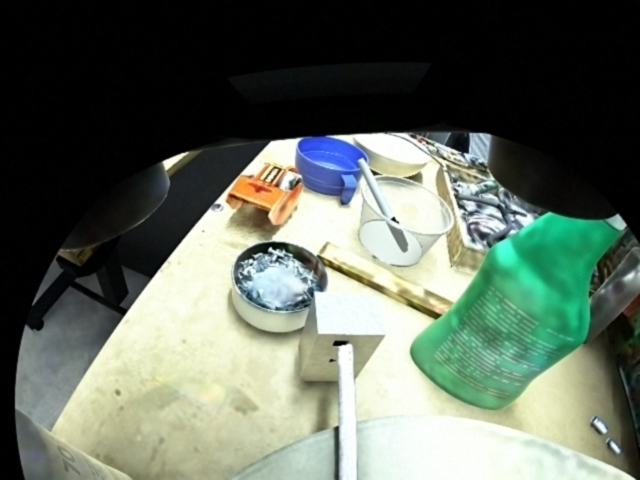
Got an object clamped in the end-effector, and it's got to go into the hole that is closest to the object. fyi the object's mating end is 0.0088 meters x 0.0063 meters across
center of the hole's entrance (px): (340, 343)
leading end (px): (345, 346)
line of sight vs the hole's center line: 61°
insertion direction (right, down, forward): [-0.08, -0.67, 0.74]
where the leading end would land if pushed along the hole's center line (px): (344, 337)

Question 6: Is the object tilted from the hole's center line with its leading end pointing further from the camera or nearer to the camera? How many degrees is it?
further, 1°

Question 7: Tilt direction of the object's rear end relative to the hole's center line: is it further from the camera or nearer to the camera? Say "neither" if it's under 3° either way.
neither

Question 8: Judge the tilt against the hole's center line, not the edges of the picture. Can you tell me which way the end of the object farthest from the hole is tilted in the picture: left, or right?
Left

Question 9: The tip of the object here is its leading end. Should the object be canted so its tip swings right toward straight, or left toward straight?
Left

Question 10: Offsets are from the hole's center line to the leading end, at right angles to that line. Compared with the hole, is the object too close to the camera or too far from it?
Too close

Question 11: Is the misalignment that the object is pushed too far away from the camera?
No

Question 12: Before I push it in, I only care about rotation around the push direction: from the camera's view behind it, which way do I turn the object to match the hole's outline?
Clockwise

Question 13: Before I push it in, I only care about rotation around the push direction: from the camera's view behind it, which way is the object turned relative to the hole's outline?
Counterclockwise

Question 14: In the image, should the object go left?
Yes

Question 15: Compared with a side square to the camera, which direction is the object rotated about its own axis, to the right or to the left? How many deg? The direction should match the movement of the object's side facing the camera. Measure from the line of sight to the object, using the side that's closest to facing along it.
Unclear from this view: somewhere between 46° left and 13° left. I'd look again from closer, or from another side.
